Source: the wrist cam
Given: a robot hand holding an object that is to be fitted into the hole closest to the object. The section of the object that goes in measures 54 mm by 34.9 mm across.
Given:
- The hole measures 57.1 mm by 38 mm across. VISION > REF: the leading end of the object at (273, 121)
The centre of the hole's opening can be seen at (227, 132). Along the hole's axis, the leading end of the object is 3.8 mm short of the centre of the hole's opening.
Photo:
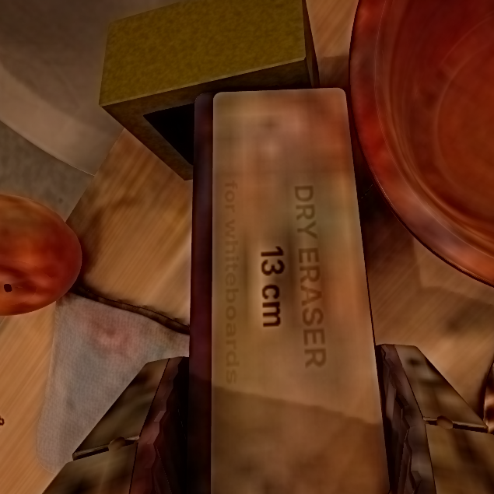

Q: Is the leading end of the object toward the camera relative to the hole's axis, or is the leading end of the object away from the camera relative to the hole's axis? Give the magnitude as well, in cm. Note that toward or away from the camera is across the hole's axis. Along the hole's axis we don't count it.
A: toward, 1.28 cm
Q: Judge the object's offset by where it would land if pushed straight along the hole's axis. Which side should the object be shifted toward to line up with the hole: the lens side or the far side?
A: the far side
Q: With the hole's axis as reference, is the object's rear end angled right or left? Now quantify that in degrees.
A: right, 1°
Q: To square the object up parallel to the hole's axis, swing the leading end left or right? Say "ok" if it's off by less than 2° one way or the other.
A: ok
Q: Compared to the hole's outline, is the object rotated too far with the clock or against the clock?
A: with
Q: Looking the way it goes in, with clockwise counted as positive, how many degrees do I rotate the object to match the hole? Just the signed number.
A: -13
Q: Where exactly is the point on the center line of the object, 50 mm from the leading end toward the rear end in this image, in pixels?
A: (278, 238)
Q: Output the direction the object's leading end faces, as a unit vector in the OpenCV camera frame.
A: [-0.05, -0.97, 0.22]
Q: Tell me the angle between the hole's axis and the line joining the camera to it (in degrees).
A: 53°
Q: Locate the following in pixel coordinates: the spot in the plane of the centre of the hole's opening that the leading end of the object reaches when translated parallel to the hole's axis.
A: (273, 113)
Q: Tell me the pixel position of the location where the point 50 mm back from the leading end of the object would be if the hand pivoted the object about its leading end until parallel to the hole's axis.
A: (277, 238)
